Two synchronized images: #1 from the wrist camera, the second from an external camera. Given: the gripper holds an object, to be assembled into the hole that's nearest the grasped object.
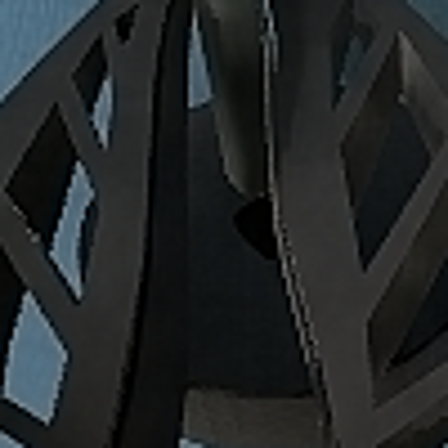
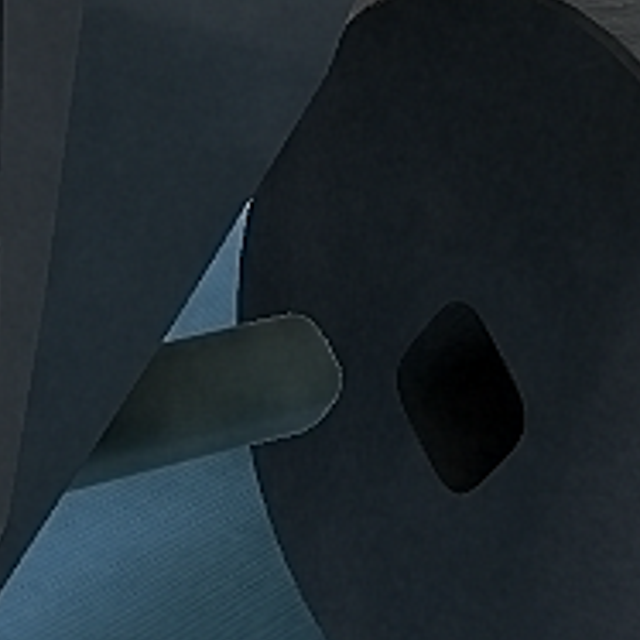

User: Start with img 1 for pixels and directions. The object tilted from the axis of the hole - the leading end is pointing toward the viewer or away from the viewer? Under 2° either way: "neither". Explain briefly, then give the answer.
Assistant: Leading end at (259, 180)
20 mm back along its center line: (238, 62)
If it were straight, that would be at (241, 67)
The difference has a component of 5.8 px away from the viewer
At about 5.62 px/mm, that's 5.8 / 5.62 = 1.0 mm
Its back end leans asin(1.0 / 20) = 3° that way, so its leading end points toward the viewer
So: toward
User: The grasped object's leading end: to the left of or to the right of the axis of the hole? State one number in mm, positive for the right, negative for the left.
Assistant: -2.2
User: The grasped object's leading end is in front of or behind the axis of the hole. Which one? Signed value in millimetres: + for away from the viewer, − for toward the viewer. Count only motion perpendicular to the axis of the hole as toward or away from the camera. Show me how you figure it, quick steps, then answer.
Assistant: Img 1: leading end at (259, 180), hole at (282, 220)
Img 2: leading end at (314, 369), hole at (458, 398)
Let g be the gap along the axis, d the offset away from img 1's camera, and s the offset to the right in img 1
s ≈ -2.2 mm
In img 1 it looks 5.7 mm out along the axis: 0.64 g + 0.77 d + 0.01 s = 5.7
In img 2 it looks -3.8 mm across the axis (down is positive): 1.0 d - 0.06 s = -3.8
Solving: g = 13.7 mm, d = -3.9 mm
So: -3.9
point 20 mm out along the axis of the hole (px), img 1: (268, 122)
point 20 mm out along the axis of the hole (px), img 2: (226, 444)
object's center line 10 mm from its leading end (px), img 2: (190, 399)
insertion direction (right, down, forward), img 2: [0.82, -0.20, 0.54]
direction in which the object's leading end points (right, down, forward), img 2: [0.80, -0.25, 0.54]
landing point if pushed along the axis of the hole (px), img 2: (469, 341)
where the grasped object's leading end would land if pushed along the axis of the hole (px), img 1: (270, 244)
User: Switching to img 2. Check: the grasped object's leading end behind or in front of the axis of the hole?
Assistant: in front
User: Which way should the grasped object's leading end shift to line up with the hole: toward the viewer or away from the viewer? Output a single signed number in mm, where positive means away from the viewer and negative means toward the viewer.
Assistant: 2.3
